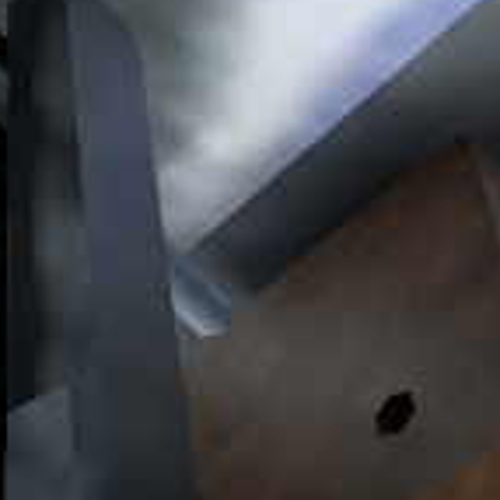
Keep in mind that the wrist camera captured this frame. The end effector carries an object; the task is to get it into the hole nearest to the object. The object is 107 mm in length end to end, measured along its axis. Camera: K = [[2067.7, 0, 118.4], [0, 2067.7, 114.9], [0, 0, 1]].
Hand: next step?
Tilt the object's tail end 8.5 degrees toward the bottom of the picture and 7.4 degrees to the far side, pivoting on its leading end. Shift the object 2.2 mm toward the top of the picture and 3.3 mm to the near side. Then push it straight in.
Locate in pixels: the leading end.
(216, 319)
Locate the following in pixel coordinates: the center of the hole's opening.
(395, 413)
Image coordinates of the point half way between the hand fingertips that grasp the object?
(30, 43)
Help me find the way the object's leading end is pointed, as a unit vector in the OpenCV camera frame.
[0.57, 0.60, 0.56]
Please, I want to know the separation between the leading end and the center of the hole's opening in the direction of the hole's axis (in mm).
22.0 mm
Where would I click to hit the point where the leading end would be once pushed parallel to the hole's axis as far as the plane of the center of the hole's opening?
(366, 420)
